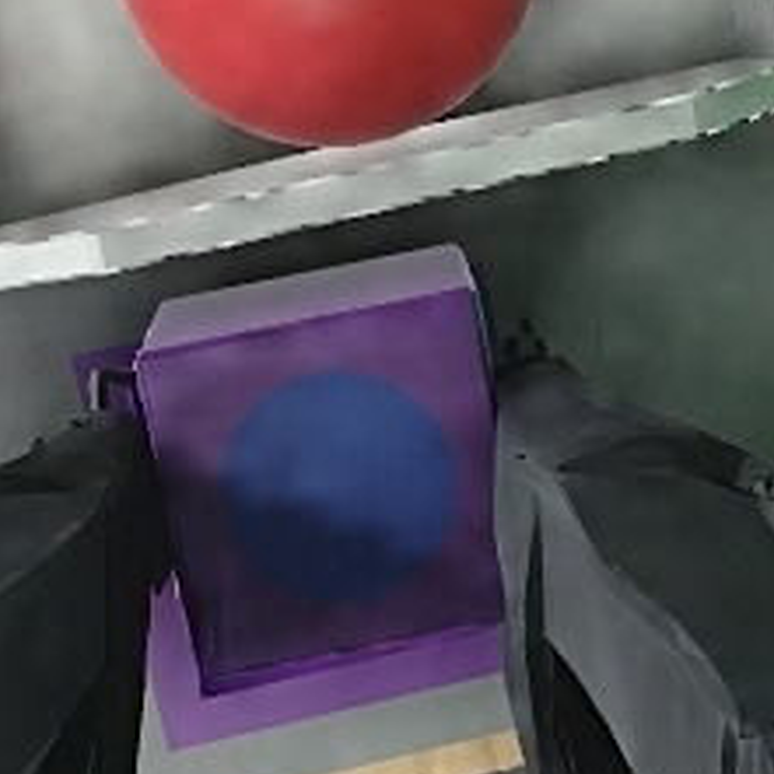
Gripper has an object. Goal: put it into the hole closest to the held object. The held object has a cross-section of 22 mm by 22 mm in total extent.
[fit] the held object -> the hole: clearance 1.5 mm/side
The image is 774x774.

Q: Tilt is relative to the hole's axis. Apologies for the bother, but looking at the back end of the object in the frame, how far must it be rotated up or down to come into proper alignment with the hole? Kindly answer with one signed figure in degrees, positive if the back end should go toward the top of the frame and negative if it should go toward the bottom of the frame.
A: +2°
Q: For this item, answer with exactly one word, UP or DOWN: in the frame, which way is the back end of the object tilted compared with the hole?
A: DOWN
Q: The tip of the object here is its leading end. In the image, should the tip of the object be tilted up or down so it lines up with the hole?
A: down
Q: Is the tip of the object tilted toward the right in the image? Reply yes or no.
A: yes
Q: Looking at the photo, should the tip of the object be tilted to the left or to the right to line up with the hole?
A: To the left.
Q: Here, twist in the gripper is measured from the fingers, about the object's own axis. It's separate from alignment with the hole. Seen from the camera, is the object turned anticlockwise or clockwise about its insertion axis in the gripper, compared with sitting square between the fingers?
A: Anticlockwise
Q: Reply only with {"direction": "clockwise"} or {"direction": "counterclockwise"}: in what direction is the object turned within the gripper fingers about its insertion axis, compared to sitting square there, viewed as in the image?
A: {"direction": "counterclockwise"}
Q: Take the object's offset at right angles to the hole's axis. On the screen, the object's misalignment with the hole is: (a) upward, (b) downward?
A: (a) upward
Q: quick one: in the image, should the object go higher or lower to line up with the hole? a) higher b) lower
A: b
